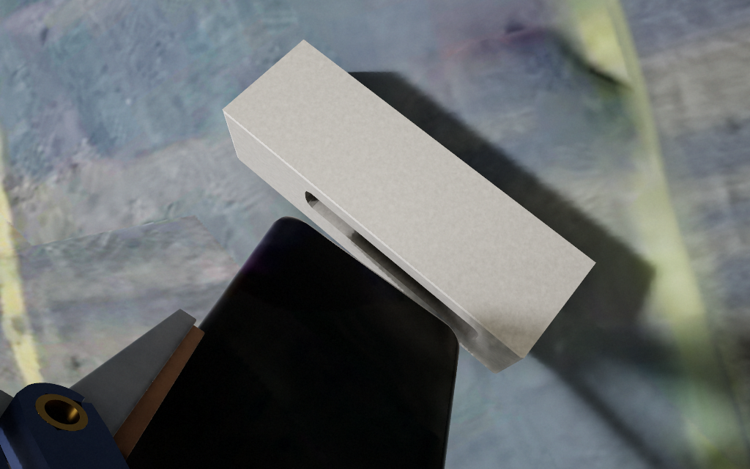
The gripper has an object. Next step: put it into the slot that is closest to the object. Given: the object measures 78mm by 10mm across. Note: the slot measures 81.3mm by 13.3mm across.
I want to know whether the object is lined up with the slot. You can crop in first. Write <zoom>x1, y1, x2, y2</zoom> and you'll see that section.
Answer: <zoom>140, 79, 530, 469</zoom>
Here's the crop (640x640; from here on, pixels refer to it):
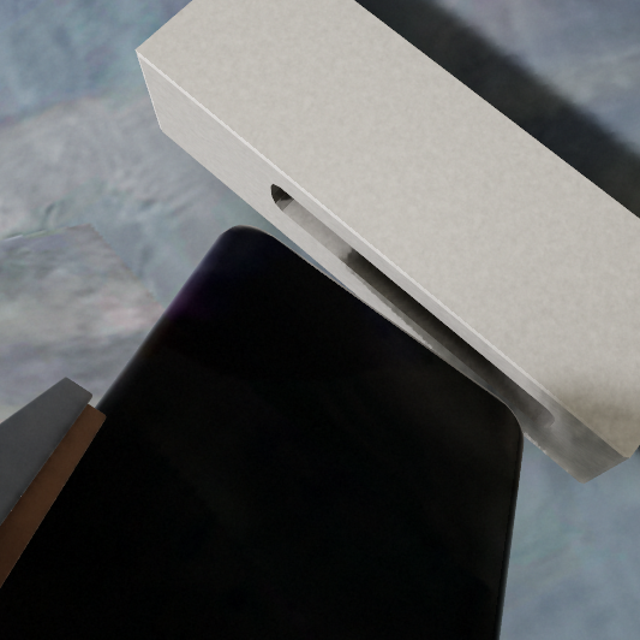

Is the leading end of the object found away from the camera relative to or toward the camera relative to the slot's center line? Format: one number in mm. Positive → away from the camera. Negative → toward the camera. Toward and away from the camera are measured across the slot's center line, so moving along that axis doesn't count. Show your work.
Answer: Leading end at (378, 327), slot at (406, 304)
Gap along the axis ≈ 8.8 mm
Pushed straight in, it lands at (404, 298)
Its miss has a component of 2.8 px toward the camera
Scale that way ≈ 1.33 px/mm
Offset = 2.8 / 1.33 = 2.1 mm
So: -2.1

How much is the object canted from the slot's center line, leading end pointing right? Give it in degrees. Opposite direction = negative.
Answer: -13

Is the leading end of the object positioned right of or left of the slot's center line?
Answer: left

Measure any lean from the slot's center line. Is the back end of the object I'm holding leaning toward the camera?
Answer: Yes.

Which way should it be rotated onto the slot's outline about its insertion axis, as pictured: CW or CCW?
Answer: CCW

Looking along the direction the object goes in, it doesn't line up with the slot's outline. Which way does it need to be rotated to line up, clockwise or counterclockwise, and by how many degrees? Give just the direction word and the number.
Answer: counterclockwise 14

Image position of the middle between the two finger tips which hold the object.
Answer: (293, 580)

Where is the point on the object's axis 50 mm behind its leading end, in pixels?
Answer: (317, 489)

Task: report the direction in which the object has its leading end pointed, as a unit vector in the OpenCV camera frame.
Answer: [0.20, -0.49, 0.85]

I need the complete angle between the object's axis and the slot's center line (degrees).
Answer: 43°
